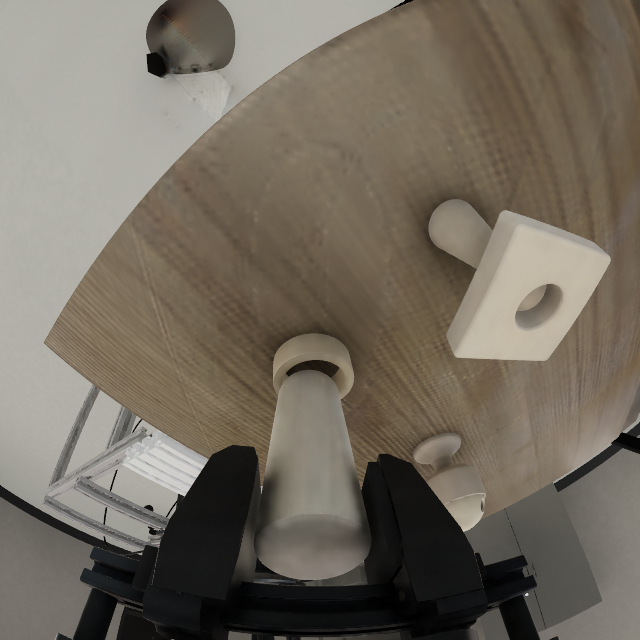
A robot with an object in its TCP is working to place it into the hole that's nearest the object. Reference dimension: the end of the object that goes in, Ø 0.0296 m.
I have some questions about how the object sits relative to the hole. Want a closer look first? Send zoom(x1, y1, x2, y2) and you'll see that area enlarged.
zoom(130, 200, 520, 590)
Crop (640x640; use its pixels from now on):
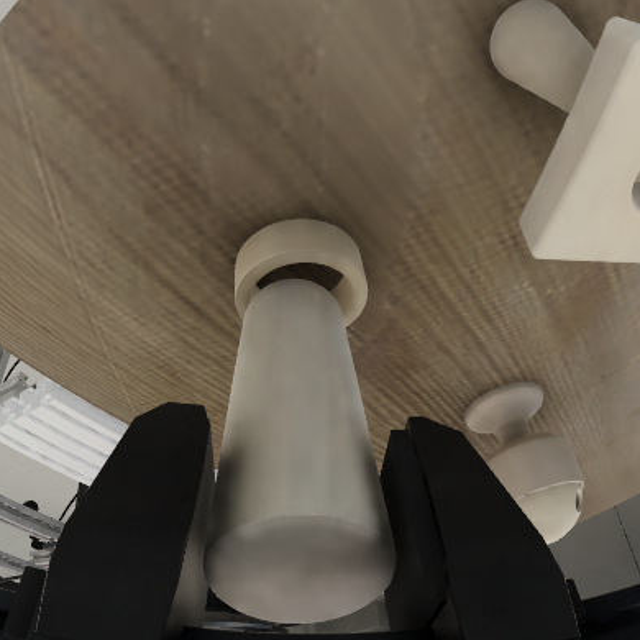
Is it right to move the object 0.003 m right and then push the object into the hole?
No. Swing the object's tail end 24° to the far side, pivoting on its leading end. Then make that move, and slide it straight in.
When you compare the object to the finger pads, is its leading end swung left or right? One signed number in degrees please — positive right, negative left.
-2
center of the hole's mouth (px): (302, 302)
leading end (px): (293, 324)
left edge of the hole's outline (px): (249, 306)
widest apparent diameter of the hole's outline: 106 px
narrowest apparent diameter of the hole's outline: 71 px
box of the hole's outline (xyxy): [248, 263, 354, 335]
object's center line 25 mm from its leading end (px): (296, 366)
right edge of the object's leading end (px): (342, 319)
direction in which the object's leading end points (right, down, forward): [-0.06, -0.20, 0.98]
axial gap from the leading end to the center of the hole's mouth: 0.009 m
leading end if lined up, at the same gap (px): (304, 323)
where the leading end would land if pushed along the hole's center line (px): (291, 303)
